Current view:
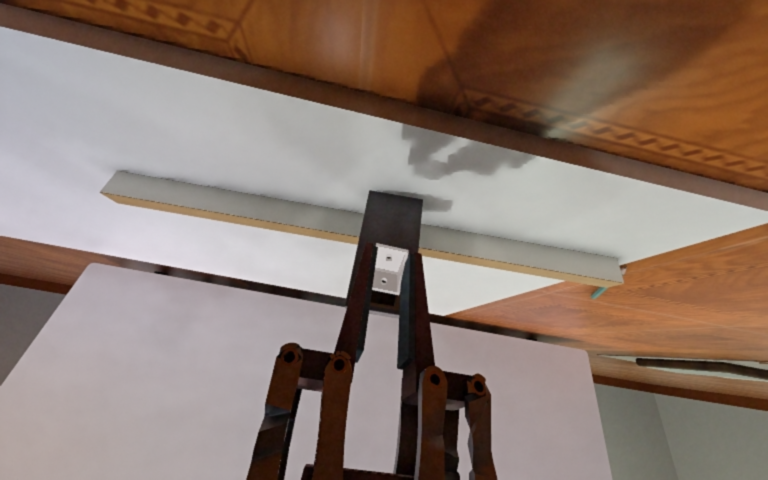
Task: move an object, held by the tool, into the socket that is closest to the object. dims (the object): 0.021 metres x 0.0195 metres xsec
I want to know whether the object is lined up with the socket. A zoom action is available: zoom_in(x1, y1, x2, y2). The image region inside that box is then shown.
zoom_in(330, 240, 430, 340)
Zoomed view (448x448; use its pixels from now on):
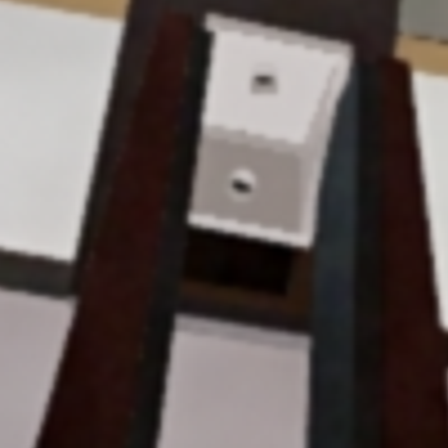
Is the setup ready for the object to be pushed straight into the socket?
Not yet. Swing the object's rear end 9 degrees left and 24 degrees down in the image, pivoting on its leading end. Move the object 1.9 mm right. Then push it straight in.
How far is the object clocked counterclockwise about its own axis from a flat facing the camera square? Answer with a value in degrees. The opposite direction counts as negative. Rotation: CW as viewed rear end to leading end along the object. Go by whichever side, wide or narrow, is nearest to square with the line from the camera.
12
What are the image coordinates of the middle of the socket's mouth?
(237, 224)
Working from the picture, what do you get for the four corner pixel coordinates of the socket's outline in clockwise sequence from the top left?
(183, 154), (309, 176), (295, 298), (161, 276)
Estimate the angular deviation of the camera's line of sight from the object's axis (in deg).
41
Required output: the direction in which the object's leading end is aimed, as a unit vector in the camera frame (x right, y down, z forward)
[-0.23, 0.74, 0.64]
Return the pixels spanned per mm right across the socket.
5.8
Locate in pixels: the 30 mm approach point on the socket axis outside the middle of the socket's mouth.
(254, 180)
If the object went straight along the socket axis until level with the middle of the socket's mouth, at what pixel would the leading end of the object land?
(226, 222)
